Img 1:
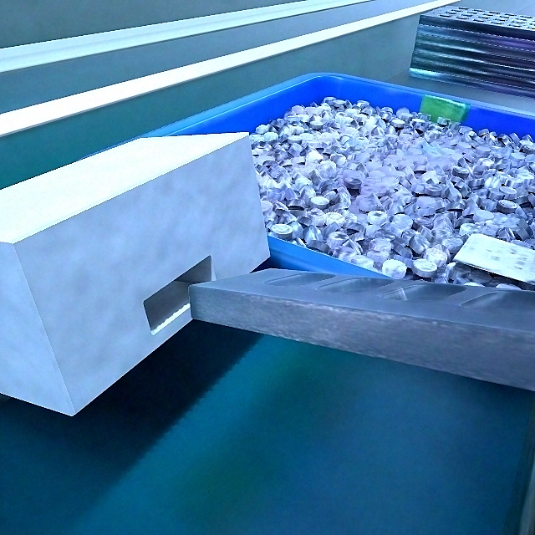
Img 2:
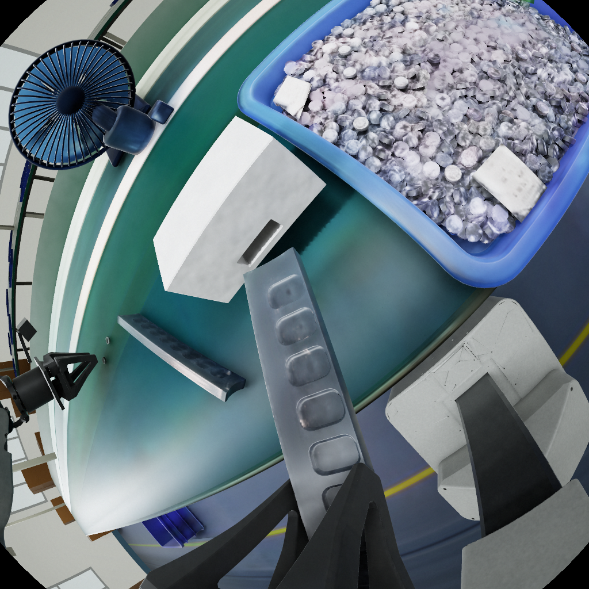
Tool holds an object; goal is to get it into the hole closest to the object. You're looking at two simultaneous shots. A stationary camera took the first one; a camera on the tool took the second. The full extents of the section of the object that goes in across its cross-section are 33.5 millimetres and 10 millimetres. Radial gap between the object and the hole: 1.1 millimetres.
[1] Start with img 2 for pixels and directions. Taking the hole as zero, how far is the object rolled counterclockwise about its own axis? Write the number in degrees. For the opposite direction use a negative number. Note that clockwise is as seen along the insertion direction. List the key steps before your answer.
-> Across its leading end, its midline runs from [247, 277] to [296, 250]
Matched to the hole, that would run from [252, 280] to [292, 247]
So it's rolled about 15° clockwise
So: -15
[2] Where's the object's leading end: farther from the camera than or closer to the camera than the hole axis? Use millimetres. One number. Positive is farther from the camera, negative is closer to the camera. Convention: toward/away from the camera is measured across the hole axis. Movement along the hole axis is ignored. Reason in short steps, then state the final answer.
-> Img 2: leading end at [271, 264], hole at [259, 244]
Img 1: leading end at [233, 291], hole at [183, 292]
Let g be the gap along the axis, d the offset away from img 2's camera, and s the offset to the right in img 2
s ≈ -1.3 mm
In img 2 it looks 13.3 mm out along the axis: 0.71 g + 0.7 d = 13.3
In img 1 it looks -2.4 mm across the axis (down is positive): 0.99 d - 0.16 s = -2.4
Solving: g = 21.3 mm, d = -2.6 mm
So: -2.6
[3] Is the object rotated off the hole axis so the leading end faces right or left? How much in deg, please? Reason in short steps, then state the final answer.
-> Leading end at [271, 264]
50 mm back along its center line: [293, 344]
If it were straight, that would be at [318, 332]
The difference has a component of 27.6 px left
At about 2.11 px/mm, that's 27.6 / 2.11 = 13.1 mm
Its rear end leans asin(13.1 / 50) = 15° that way, so its leading end points right
So: 15° right
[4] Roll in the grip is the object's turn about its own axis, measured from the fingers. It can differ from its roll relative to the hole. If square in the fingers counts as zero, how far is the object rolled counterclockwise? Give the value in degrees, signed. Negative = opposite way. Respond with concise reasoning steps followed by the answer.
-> Across its leading end, its midline runs from [247, 277] to [296, 250]
Square in the fingers, that would run from [252, 280] to [292, 247]
So it's rolled about 16° clockwise
So: -16
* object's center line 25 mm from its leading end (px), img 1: [290, 299]
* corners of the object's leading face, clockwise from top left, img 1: [187, 285], [270, 267], [273, 297], [190, 318]
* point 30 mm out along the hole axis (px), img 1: [258, 302]
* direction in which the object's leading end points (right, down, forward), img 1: [-0.68, -0.06, 0.73]
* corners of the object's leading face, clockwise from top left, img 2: [242, 273], [292, 246], [300, 255], [251, 281]
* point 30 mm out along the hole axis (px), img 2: [281, 275]
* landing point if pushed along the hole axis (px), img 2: [256, 243]
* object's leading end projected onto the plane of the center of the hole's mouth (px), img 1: [180, 285]
